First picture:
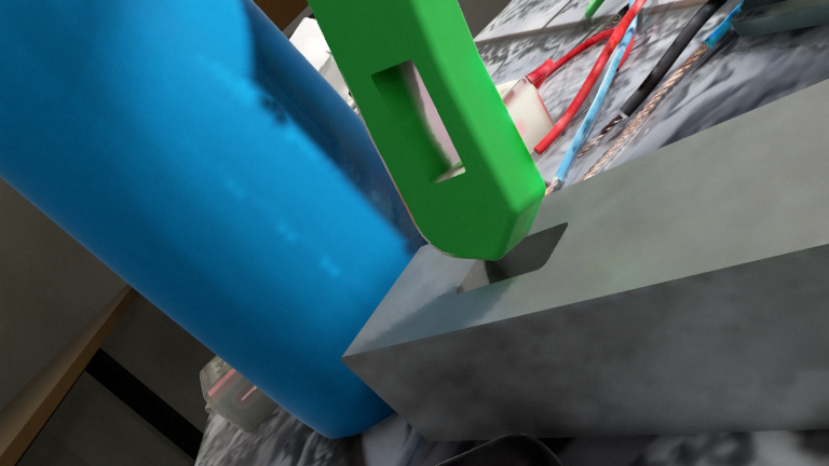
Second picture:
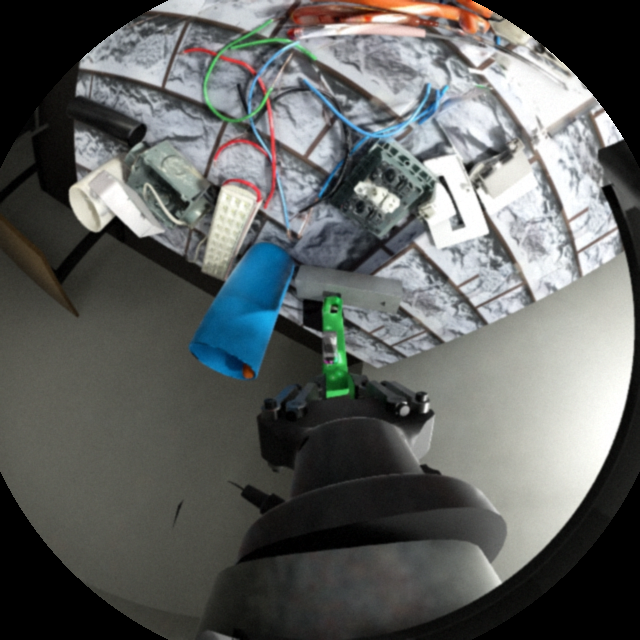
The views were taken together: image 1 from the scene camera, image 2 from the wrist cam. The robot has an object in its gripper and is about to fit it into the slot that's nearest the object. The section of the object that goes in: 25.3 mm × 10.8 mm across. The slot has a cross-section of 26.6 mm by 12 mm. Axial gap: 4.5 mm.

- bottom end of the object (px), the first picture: x=495, y=250
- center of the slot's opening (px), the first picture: x=509, y=259
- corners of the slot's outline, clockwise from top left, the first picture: x=481, y=252, x=571, y=220, x=543, y=268, x=453, y=295
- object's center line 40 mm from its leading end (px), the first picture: x=401, y=44
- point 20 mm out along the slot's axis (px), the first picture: x=437, y=184
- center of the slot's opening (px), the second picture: x=331, y=294
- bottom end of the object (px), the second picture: x=332, y=299
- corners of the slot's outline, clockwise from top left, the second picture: x=321, y=290, x=341, y=293, x=340, y=299, x=321, y=296
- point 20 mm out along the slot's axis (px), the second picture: x=328, y=306
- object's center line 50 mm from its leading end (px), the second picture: x=332, y=323
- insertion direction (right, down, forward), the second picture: [0.22, -0.80, 0.56]
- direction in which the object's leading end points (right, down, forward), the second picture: [0.03, -0.64, 0.77]
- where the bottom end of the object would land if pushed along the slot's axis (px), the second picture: x=333, y=296
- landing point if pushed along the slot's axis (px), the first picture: x=512, y=267

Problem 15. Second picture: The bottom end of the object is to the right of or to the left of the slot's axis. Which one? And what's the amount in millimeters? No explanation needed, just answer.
right, 3 mm

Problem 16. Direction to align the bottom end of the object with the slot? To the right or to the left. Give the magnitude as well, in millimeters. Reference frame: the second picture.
left, 3 mm

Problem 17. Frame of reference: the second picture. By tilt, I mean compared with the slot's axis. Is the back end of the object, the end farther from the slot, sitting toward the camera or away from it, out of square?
Toward the camera

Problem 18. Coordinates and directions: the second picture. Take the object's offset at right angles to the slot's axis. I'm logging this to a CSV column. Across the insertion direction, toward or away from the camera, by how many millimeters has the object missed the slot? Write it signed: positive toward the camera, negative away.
-2

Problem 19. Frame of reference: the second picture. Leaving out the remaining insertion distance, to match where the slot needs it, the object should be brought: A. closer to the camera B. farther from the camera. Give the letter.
A

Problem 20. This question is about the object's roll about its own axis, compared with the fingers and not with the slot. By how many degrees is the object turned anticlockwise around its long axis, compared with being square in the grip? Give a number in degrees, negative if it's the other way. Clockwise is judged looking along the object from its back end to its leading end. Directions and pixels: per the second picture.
-1.2

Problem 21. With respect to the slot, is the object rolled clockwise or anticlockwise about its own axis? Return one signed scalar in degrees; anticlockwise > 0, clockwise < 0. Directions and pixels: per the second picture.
1.5

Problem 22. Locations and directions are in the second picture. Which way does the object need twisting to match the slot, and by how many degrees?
Clockwise, 1.5°

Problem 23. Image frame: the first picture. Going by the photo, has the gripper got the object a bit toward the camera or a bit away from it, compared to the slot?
A bit toward the camera, 4 mm.

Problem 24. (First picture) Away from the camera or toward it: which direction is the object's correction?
Away from the camera.
